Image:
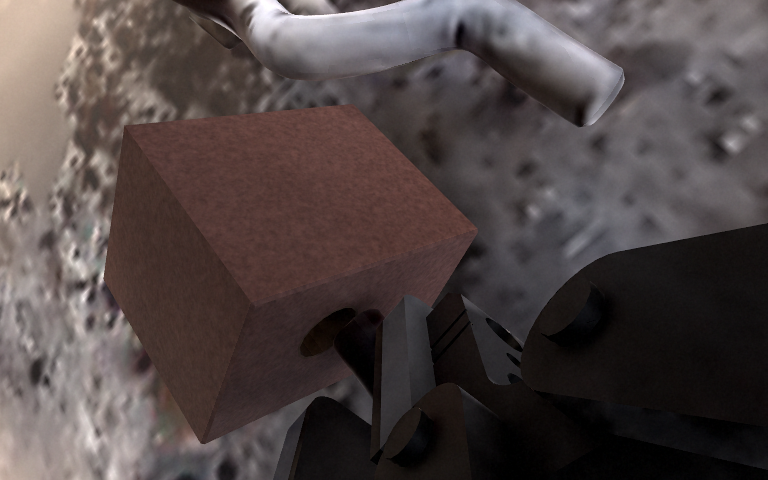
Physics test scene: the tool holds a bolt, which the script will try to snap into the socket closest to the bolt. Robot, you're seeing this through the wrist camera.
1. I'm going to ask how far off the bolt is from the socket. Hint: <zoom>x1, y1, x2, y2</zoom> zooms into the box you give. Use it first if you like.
<zoom>280, 230, 440, 390</zoom>
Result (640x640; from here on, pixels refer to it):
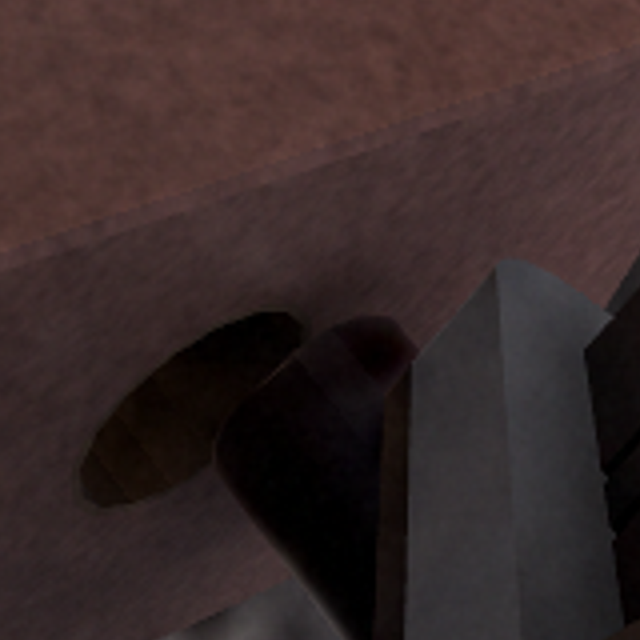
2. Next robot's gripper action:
Move the bolt 4.2 mm left and 4.7 mm closer to the camera. Then push it straight in.
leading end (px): [304, 391]
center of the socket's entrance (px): [193, 410]
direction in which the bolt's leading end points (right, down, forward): [-0.59, -0.69, 0.42]
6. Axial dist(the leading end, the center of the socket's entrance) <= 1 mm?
yes
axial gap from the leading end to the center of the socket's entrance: 0.6 mm
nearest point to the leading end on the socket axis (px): [201, 421]
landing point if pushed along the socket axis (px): [296, 381]
